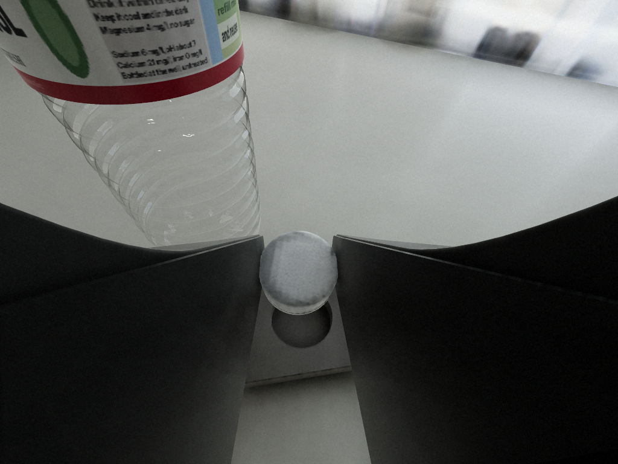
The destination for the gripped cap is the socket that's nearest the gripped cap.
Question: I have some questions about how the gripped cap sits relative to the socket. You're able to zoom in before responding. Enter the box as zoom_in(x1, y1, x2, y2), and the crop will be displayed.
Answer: zoom_in(150, 200, 340, 390)
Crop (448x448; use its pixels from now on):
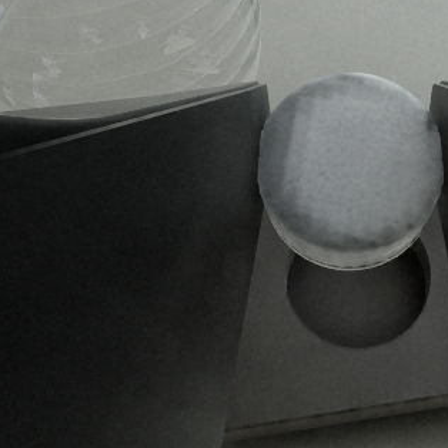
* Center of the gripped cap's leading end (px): [350, 182]
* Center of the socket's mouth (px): [358, 270]
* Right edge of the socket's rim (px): [430, 276]
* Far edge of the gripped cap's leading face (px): [357, 104]
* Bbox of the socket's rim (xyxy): [284, 203, 430, 347]
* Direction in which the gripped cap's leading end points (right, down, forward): [-0.05, 0.44, 0.90]
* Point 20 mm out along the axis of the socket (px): [362, 232]
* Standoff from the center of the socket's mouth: 31.7 mm
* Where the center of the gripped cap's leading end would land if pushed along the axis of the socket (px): [345, 252]

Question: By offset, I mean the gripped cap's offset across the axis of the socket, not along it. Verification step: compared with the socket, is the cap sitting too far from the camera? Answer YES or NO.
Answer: YES

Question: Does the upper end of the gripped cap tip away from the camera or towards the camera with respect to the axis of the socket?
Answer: Towards

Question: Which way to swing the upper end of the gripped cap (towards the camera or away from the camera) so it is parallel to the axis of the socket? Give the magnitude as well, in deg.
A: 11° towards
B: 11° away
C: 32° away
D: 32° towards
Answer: B
